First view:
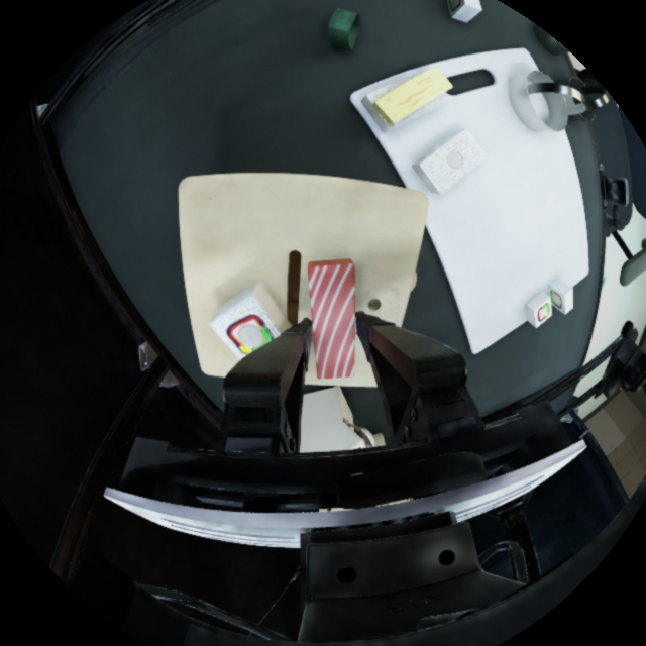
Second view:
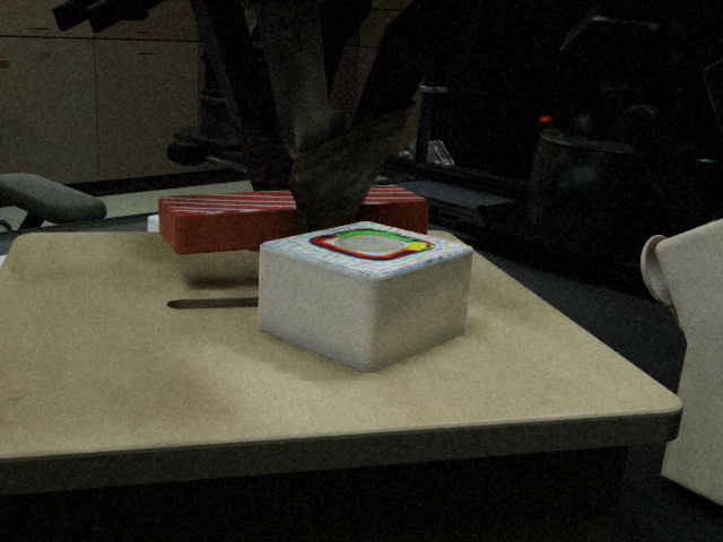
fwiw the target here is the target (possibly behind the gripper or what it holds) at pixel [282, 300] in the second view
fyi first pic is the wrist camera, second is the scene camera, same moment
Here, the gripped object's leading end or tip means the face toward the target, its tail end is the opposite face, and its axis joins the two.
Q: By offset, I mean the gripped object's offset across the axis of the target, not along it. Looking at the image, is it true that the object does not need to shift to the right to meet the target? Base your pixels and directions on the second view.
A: Yes
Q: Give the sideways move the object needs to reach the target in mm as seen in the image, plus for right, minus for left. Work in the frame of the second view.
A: -3 mm
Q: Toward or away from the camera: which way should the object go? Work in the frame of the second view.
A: Toward the camera
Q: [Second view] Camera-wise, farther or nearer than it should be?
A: Farther
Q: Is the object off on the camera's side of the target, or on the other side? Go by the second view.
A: the other side
